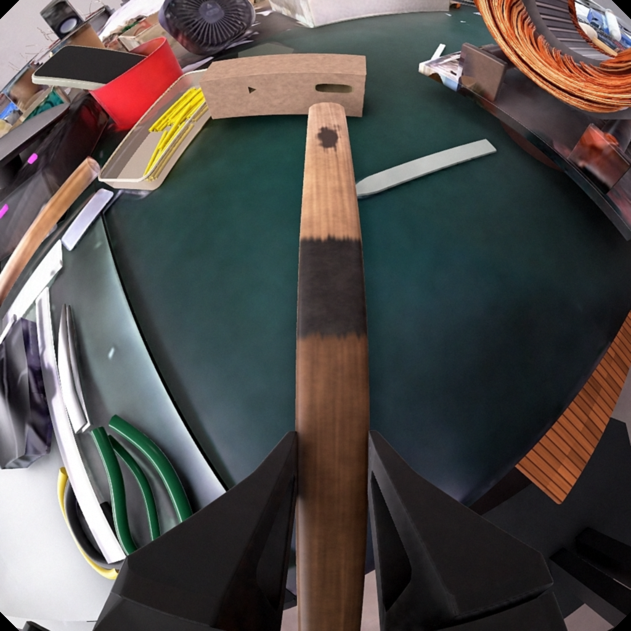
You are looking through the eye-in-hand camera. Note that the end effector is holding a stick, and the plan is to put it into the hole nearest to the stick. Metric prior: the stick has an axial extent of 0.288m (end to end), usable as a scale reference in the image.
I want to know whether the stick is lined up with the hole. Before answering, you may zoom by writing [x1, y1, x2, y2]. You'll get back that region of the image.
[260, 50, 380, 170]
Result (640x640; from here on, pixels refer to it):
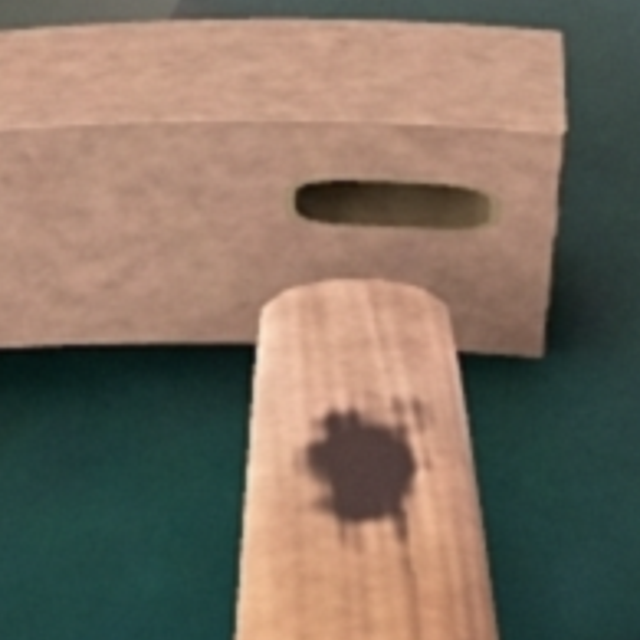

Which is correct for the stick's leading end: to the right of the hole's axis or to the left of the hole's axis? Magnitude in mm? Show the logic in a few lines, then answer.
Leading end at [354, 285], hole at [392, 204]
Gap along the axis ≈ 20.8 mm
Pushed straight in, it lands at [365, 203]
Its miss has a component of 26.4 px to the left
Scale that way ≈ 7.83 px/mm
Offset = 26.4 / 7.83 = 3.4 mm
Answer: 3.4 mm left

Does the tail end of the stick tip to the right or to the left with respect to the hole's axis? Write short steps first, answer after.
Leading end at [354, 285]
50 mm back along its center line: [363, 544]
If it were straight, that would be at [316, 551]
The difference has a component of 45.0 px to the right
At about 10.0 px/mm, that's 45.0 / 10.0 = 4.5 mm
Its tail end leans asin(4.5 / 50) = 5° that way, so its leading end points to the left
Answer: Right

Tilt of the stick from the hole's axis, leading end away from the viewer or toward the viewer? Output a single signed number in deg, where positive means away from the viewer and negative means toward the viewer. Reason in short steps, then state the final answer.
Leading end at [354, 285]
50 mm back along its center line: [363, 544]
If it were straight, that would be at [316, 551]
The difference has a component of 11.0 px toward the viewer
At about 6.87 px/mm, that's 11.0 / 6.87 = 1.6 mm
Its tail end leans asin(1.6 / 50) = 2° that way, so its leading end points away from the viewer
Answer: 2

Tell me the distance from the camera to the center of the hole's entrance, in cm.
22.4 cm

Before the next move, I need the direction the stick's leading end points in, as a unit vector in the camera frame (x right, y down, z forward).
[0.00, -0.96, 0.28]
